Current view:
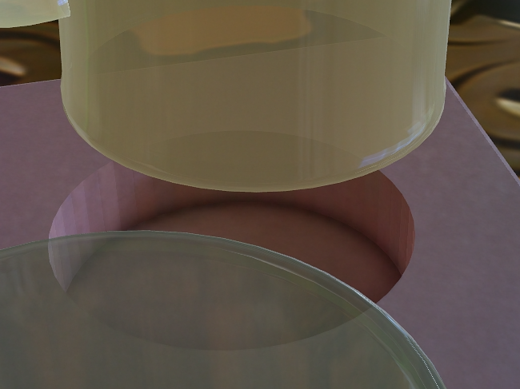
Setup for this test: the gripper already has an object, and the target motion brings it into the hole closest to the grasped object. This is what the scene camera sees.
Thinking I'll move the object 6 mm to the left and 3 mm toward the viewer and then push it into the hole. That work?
Not yet. Tilt the object's rear end 2° to the left, pivoting on its lower end. Then make that move, and guide it straight in.
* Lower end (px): (253, 86)
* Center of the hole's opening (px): (231, 226)
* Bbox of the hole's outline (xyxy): [47, 130, 415, 350]
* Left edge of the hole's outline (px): (49, 234)
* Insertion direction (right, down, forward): [0.03, 0.80, 0.60]
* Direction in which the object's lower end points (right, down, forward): [-0.01, 0.80, 0.60]
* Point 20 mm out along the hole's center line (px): (227, 151)
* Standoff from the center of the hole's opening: 34 mm
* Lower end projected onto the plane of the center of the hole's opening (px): (257, 217)
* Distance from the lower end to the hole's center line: 7 mm
